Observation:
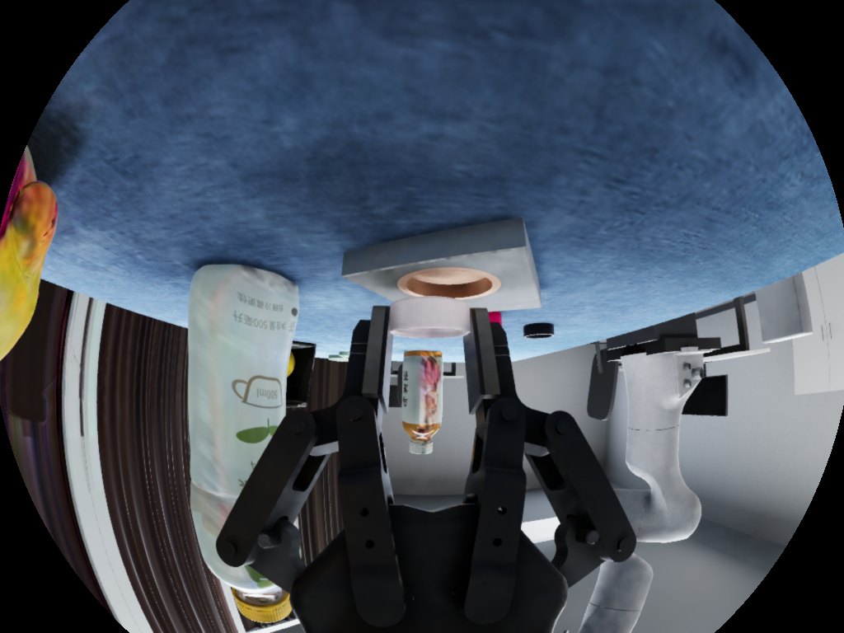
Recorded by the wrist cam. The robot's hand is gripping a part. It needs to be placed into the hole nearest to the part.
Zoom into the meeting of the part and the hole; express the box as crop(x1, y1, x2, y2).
crop(350, 220, 550, 420)
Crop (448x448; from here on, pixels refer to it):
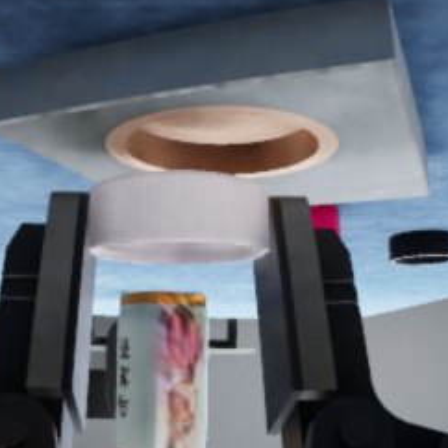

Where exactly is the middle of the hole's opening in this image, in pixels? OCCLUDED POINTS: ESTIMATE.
(221, 148)

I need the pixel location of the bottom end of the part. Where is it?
(178, 190)

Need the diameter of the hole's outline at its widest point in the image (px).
195 px

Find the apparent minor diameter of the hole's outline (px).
61 px

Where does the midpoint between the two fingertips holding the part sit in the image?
(178, 250)

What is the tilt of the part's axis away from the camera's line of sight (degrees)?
77 deg

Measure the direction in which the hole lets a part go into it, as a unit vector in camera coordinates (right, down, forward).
[0.02, -0.98, 0.21]

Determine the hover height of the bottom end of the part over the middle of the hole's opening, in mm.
9.0 mm

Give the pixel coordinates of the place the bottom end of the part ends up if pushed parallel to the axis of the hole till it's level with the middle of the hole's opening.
(179, 142)

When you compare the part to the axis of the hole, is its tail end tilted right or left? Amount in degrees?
Right, 1 deg

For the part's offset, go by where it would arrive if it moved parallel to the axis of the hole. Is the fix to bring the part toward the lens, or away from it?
Away from the lens, 3.3 mm.

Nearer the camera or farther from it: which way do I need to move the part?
Farther from it.

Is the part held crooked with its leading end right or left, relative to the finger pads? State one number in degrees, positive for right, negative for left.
0

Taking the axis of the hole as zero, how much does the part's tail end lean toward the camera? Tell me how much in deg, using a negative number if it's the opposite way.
-1

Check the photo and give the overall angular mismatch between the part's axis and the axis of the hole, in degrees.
2 deg
